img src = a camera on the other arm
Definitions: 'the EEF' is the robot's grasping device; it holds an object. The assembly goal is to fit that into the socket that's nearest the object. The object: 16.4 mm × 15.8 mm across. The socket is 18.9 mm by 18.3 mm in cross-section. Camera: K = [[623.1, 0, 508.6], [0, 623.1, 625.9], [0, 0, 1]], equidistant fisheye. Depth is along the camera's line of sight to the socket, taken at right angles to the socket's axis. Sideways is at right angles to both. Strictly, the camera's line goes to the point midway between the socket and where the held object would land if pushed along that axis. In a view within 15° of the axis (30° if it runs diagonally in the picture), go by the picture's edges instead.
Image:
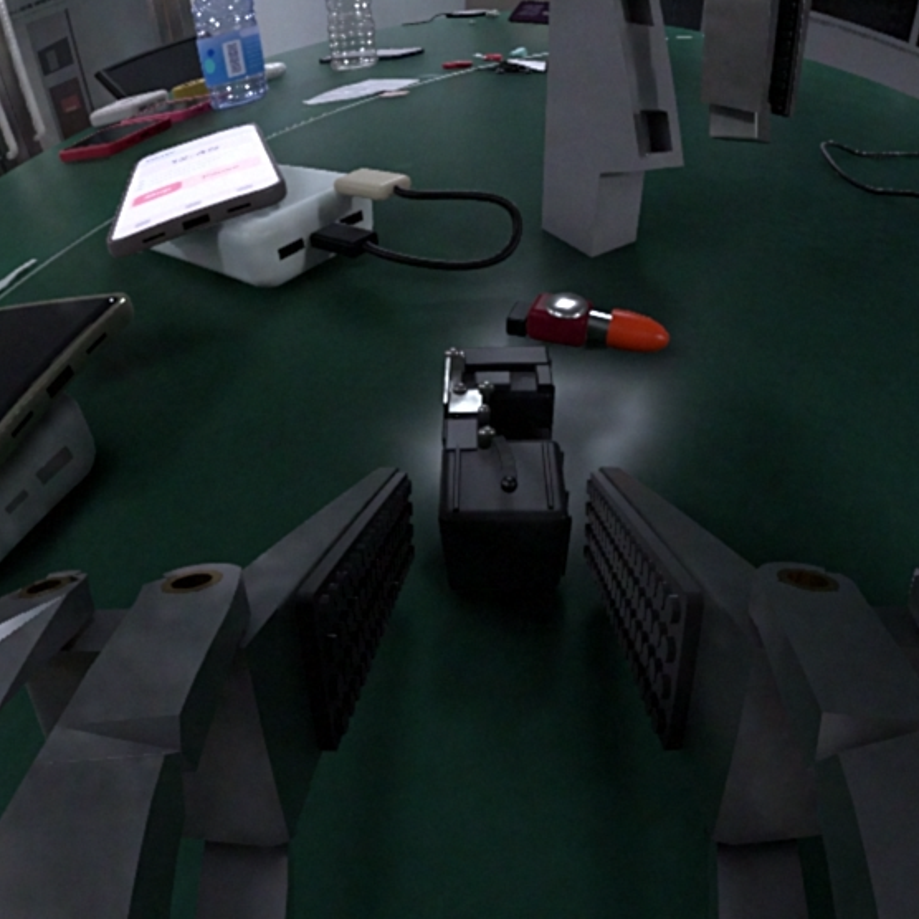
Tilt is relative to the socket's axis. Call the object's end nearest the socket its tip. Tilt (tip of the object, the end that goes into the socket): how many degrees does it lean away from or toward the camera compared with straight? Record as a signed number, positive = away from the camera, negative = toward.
-5°
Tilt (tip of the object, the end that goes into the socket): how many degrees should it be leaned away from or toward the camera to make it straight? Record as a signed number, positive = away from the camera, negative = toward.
5°
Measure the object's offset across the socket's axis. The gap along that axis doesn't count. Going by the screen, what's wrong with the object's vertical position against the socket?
It's high
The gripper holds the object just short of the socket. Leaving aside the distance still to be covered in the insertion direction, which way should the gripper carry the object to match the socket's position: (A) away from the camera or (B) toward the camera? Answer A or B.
A
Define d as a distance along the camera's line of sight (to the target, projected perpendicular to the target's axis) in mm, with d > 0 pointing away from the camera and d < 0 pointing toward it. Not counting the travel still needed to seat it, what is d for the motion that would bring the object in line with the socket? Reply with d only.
5
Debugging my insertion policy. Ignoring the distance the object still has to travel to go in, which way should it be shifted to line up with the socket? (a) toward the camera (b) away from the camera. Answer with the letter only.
b
